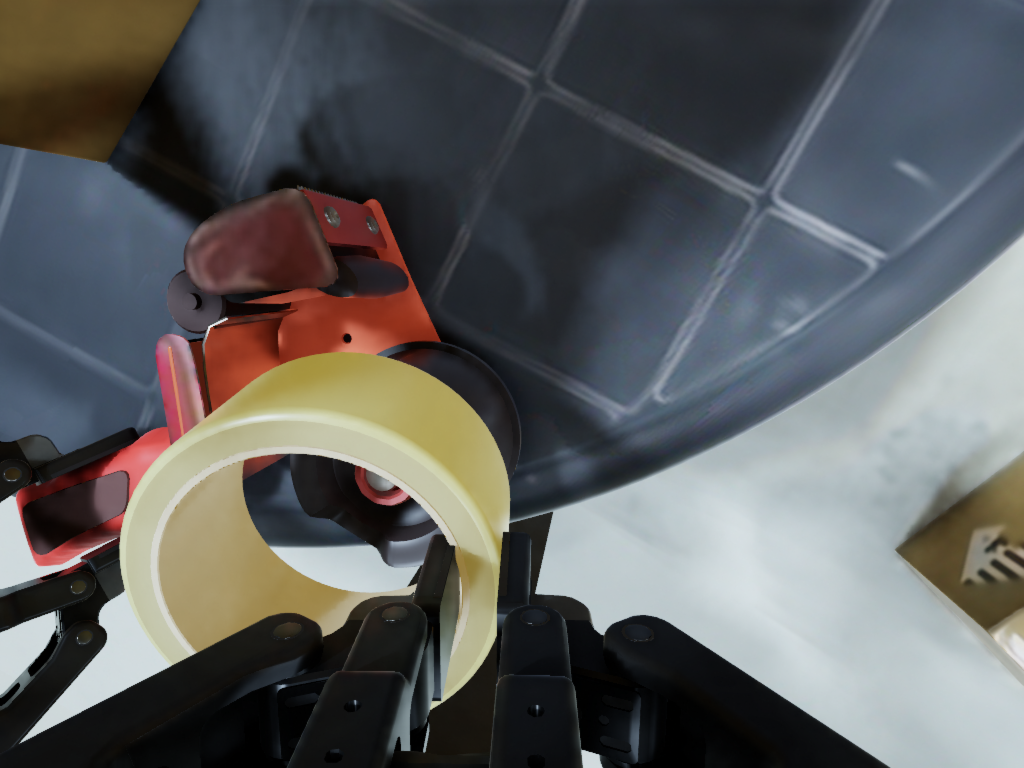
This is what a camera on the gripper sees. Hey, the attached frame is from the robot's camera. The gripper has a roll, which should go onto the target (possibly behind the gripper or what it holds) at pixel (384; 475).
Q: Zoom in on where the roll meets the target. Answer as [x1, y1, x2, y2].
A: [160, 270, 570, 680]
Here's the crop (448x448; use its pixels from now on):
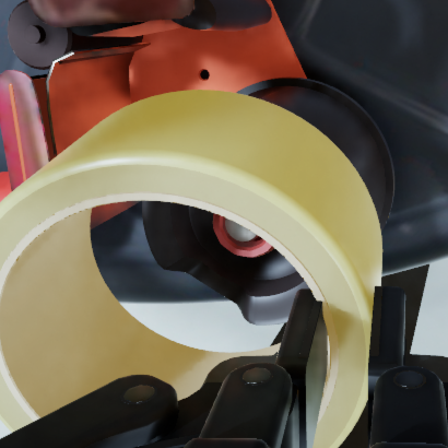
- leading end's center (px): (218, 245)
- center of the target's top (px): (245, 224)
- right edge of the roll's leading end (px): (381, 243)
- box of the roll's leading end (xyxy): [54, 88, 382, 379]
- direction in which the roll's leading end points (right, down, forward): [0.02, -0.33, 0.94]
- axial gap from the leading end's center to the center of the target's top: 12.5 mm
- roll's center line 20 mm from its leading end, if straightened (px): (189, 271)
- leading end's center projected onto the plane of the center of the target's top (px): (233, 232)
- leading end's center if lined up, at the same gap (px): (231, 237)

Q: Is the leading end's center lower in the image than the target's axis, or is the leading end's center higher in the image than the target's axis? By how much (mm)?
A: 2.8 mm lower

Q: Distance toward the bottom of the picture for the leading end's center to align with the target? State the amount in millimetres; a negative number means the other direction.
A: -2.8

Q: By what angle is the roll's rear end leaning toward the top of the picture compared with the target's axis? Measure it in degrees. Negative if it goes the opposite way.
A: -9
